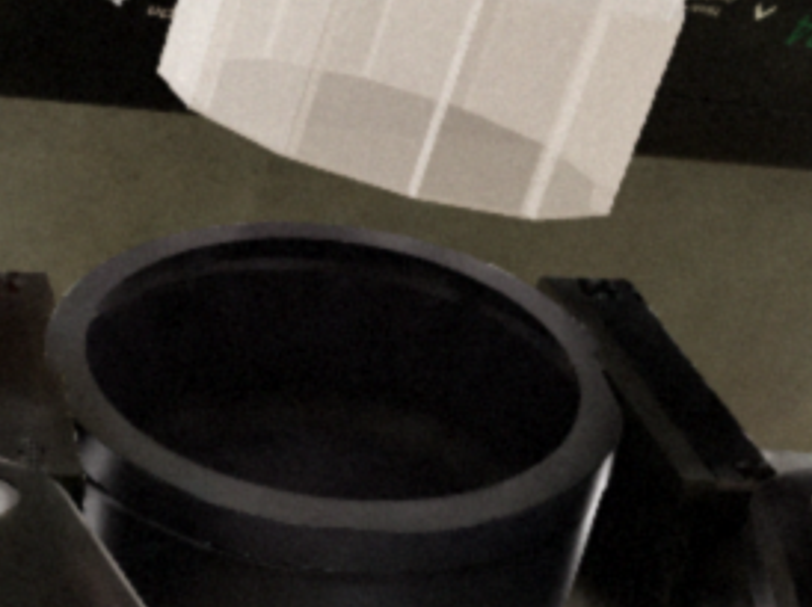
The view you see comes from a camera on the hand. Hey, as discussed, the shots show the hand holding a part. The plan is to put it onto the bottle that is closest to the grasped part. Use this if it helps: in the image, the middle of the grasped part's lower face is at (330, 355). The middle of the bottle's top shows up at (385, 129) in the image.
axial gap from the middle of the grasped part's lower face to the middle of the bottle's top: 13.6 mm
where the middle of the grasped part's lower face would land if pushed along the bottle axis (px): (390, 180)
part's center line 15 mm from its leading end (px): (305, 520)
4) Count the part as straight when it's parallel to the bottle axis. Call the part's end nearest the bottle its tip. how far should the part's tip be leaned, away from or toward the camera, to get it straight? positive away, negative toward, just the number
+14°
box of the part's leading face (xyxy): [44, 218, 625, 528]
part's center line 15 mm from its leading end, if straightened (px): (269, 535)
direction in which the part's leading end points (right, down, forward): [0.01, -0.82, -0.57]
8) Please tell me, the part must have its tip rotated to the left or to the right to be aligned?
To the right.
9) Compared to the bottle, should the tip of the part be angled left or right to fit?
Right.
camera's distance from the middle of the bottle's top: 16.4 cm
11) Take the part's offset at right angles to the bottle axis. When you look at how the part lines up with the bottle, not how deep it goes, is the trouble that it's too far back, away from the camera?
No
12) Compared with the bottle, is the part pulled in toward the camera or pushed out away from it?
Pulled in
